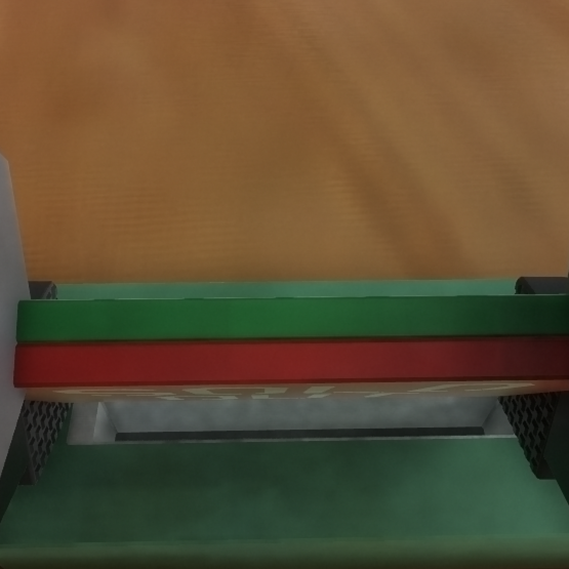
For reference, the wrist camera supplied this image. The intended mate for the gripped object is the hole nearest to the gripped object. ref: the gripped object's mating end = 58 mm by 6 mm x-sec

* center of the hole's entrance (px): (304, 415)
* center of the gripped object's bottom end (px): (285, 376)
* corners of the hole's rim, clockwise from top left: (99, 397), (504, 391), (515, 434), (92, 441)
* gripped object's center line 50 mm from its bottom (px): (311, 322)
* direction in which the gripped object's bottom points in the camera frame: [-0.02, 0.19, 0.98]
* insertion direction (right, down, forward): [-0.01, 0.59, 0.81]
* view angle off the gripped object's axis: 4 degrees
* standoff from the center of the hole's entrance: 8 mm
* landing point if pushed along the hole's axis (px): (284, 405)
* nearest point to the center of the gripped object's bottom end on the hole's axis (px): (306, 387)
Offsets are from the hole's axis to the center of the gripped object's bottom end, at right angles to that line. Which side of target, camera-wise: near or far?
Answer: Far.
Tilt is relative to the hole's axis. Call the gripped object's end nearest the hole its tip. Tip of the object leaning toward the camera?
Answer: No
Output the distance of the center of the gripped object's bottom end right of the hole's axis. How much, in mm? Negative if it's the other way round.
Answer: -3
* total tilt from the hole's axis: 26 degrees
